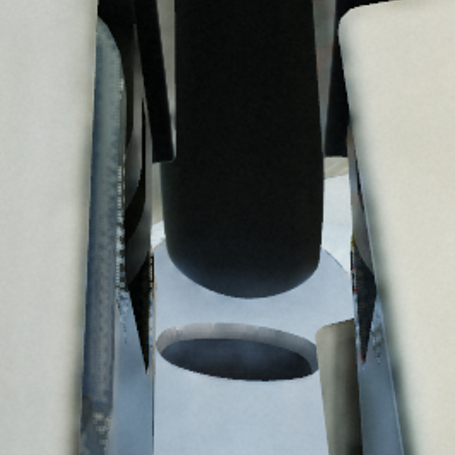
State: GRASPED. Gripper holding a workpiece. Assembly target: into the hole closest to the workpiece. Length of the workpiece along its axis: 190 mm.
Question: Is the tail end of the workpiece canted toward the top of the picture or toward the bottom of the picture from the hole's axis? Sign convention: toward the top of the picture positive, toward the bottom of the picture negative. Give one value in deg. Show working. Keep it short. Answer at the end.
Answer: Leading end at (242, 291)
50 mm back along its center line: (245, 56)
If it were straight, that would be at (256, 217)
The difference has a component of 168.8 px toward the top of the picture
At about 9.86 px/mm, that's 168.8 / 9.86 = 17.1 mm
Its tail end leans asin(17.1 / 50) = 20° that way, so its leading end points toward the bottom of the picture
Answer: 20

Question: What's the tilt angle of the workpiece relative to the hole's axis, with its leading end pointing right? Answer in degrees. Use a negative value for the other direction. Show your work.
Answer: Leading end at (242, 291)
50 mm back along its center line: (245, 56)
If it were straight, that would be at (256, 217)
The difference has a component of 9.6 px left
At about 10.17 px/mm, that's 9.6 / 10.17 = 0.9 mm
Its tail end leans asin(0.9 / 50) = 1° that way, so its leading end points right
Answer: 1

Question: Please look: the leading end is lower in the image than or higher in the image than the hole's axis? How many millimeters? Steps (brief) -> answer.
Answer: Leading end at (242, 291), hole at (239, 351)
Gap along the axis ≈ 12.9 mm
Pushed straight in, it lands at (239, 304)
Its miss has a component of 47.3 px toward the top of the picture
Scale that way ≈ 7.29 px/mm
Offset = 47.3 / 7.29 = 6.5 mm
Answer: 6.5 mm higher

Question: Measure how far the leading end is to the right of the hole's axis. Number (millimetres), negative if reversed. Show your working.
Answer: Leading end at (242, 291), hole at (239, 351)
Gap along the axis ≈ 12.9 mm
Pushed straight in, it lands at (239, 304)
Its miss has a component of 0.4 px right
Scale that way ≈ 7.21 px/mm
Offset = 0.4 / 7.21 = 0.1 mm
Answer: 0.1
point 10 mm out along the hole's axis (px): (241, 344)
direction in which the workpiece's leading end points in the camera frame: [0.00, 0.60, 0.80]
